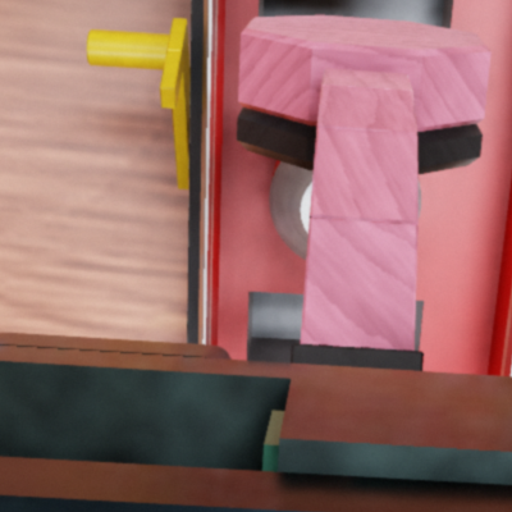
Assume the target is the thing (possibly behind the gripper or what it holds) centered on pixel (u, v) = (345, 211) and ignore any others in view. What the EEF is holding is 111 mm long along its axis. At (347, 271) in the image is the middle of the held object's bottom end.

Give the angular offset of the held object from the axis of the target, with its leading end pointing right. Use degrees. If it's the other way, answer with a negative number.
1
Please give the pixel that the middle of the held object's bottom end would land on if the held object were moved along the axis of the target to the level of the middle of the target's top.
(346, 210)
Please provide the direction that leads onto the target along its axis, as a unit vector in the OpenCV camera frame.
[-0.03, -0.38, 0.93]
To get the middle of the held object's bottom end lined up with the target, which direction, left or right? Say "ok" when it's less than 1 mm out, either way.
ok
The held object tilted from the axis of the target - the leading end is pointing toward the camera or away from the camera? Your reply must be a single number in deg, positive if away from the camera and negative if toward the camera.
5
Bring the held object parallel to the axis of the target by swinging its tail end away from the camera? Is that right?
Yes
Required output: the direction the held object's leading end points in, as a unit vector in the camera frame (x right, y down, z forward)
[-0.02, -0.29, 0.96]
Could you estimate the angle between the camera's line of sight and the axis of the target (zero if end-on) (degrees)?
21°
